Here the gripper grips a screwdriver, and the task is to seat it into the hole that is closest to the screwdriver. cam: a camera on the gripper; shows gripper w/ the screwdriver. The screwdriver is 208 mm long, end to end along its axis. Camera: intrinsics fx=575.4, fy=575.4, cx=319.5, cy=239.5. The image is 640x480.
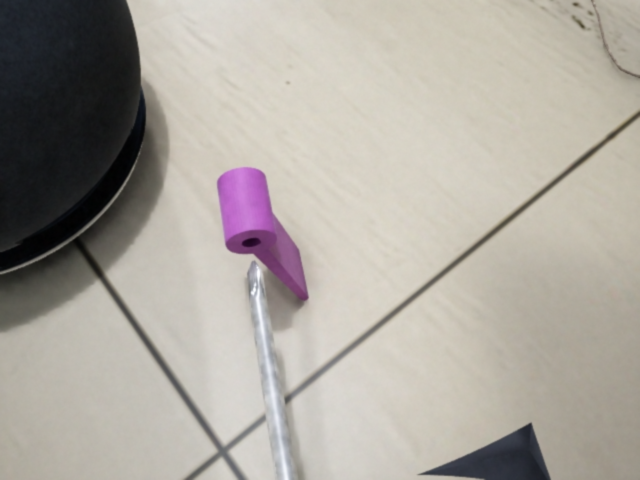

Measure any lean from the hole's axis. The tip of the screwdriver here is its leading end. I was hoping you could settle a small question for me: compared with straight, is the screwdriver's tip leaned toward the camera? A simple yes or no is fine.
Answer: No

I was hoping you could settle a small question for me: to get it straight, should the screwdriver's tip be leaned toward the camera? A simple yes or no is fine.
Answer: Yes
